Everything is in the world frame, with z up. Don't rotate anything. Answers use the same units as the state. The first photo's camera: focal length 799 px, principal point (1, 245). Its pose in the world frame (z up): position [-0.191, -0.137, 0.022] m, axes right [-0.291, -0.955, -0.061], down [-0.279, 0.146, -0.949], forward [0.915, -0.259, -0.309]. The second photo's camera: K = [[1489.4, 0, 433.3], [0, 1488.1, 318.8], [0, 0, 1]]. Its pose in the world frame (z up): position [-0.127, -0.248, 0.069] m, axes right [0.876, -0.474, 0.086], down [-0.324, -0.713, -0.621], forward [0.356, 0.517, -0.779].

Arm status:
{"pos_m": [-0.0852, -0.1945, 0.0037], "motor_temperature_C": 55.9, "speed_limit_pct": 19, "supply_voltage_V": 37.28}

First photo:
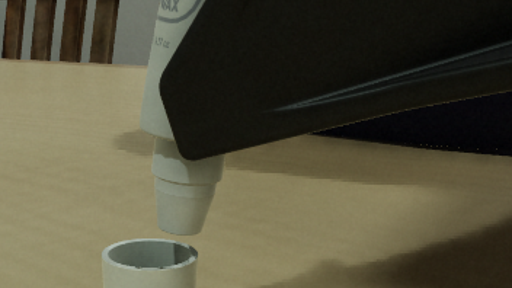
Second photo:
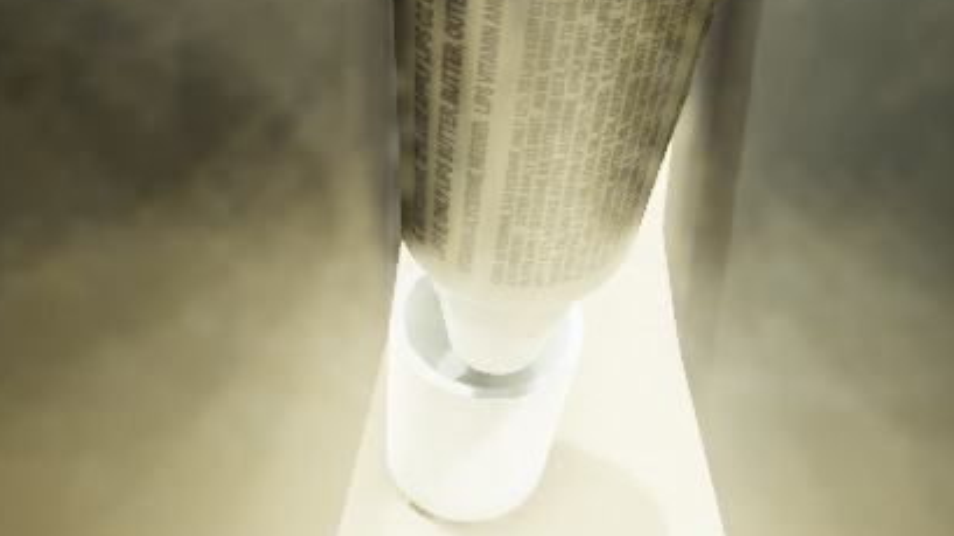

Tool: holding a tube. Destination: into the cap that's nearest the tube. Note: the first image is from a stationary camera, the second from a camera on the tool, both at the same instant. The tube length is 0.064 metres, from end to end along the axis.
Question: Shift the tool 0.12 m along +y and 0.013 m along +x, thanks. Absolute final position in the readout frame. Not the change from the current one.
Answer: [-0.0722, -0.0745, 0.0037]
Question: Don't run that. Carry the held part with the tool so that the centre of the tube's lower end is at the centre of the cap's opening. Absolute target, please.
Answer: [-0.0830, -0.1905, -0.0001]
